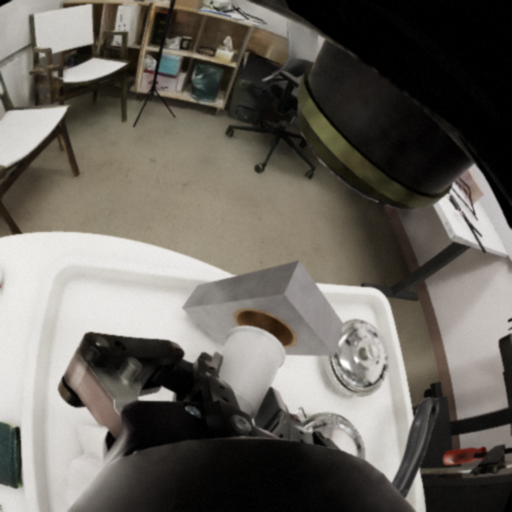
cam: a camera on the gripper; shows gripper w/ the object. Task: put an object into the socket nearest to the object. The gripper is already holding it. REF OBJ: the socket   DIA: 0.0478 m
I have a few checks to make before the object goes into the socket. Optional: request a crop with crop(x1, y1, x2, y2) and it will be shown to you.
crop(200, 280, 330, 410)
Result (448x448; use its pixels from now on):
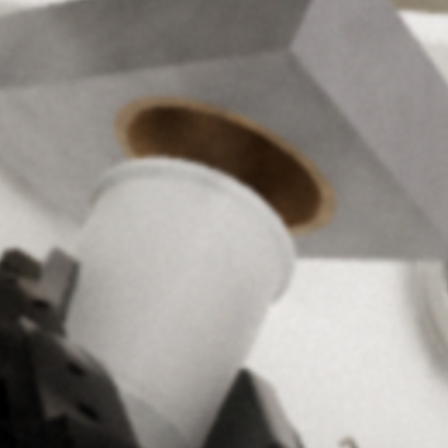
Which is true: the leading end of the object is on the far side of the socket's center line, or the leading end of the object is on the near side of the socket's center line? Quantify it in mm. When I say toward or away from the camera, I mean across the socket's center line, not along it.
Near side, 2.9 mm
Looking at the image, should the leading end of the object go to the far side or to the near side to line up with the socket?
Far side
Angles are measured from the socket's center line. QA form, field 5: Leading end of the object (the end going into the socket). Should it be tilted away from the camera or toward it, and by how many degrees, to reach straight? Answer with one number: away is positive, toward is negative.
-17°
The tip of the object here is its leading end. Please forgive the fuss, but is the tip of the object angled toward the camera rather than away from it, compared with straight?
No
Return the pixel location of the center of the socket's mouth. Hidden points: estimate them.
[222, 171]
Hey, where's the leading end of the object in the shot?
[190, 238]
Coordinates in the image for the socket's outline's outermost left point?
[127, 126]
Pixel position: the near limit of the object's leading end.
[223, 171]
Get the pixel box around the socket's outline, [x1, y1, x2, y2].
[126, 106, 321, 227]
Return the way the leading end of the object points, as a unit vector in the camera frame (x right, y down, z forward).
[0.34, -0.44, 0.83]
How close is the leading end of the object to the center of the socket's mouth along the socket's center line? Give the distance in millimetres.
19.1 mm
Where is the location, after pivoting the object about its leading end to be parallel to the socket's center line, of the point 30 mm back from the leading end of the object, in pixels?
[130, 358]
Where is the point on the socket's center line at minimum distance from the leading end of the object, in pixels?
[187, 241]
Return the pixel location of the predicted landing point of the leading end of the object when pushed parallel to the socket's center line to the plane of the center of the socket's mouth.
[225, 167]
